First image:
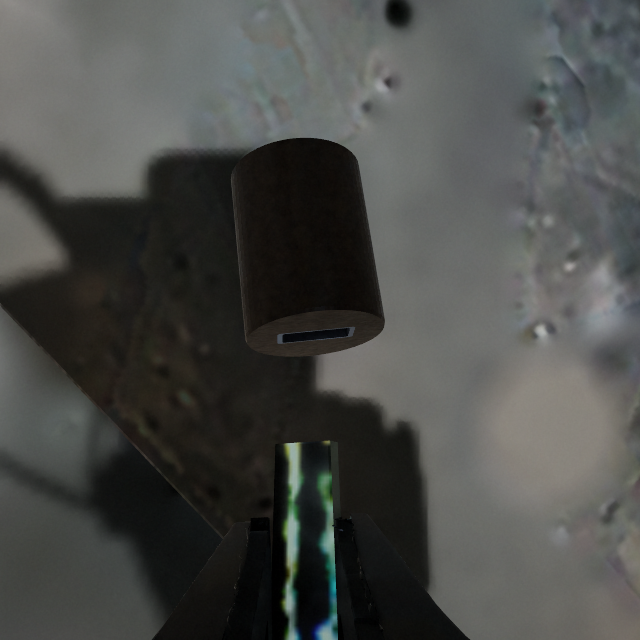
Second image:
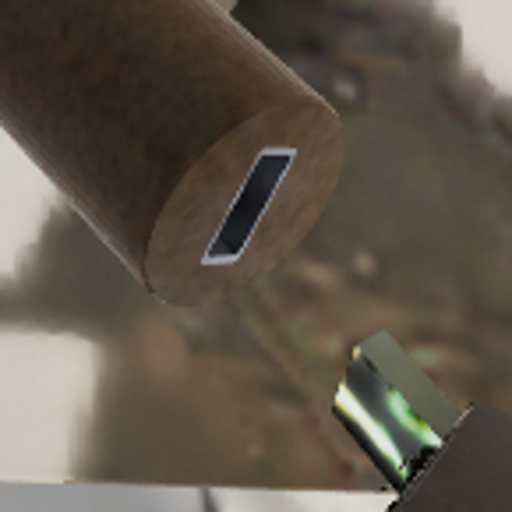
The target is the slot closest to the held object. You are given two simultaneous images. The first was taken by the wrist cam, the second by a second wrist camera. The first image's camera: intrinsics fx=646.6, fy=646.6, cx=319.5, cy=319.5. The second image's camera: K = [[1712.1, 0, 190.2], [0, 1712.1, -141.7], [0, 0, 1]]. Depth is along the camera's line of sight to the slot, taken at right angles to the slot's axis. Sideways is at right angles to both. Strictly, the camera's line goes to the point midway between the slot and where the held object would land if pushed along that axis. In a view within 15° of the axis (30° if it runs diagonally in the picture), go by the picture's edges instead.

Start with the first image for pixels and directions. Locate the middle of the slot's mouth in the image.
(315, 335)
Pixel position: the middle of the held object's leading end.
(306, 442)
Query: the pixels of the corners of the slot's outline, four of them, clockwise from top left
(282, 334), (350, 327), (347, 336), (282, 342)
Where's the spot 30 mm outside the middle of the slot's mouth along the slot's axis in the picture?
(339, 519)
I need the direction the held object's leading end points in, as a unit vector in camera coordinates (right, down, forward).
[-0.01, -0.96, 0.29]
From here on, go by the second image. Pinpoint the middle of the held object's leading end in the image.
(357, 369)
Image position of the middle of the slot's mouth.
(249, 206)
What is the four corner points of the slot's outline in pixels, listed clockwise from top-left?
(260, 155), (292, 155), (238, 255), (205, 257)
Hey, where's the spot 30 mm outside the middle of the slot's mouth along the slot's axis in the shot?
(479, 435)
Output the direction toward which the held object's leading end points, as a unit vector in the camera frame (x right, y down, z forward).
[-0.59, -0.58, 0.56]
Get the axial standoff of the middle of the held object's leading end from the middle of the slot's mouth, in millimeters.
17.8
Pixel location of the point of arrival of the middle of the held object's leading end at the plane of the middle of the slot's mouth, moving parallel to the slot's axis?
(229, 239)
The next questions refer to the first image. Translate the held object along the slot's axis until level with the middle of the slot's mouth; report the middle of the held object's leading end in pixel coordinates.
(294, 337)
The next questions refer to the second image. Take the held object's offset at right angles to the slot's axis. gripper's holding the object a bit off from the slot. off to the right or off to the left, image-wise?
to the left
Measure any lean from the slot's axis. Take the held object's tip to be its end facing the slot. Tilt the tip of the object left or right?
Left
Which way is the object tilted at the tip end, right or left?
Right
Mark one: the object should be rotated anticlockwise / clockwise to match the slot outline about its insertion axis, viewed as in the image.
clockwise
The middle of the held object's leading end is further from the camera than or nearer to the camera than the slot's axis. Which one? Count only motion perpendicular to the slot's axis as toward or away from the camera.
further
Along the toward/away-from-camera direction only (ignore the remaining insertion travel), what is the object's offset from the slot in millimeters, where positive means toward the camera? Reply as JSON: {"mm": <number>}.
{"mm": -1.6}
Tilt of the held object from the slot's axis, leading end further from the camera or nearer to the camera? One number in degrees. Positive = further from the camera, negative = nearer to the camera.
-6
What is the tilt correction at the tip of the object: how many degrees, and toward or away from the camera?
6° away from the camera
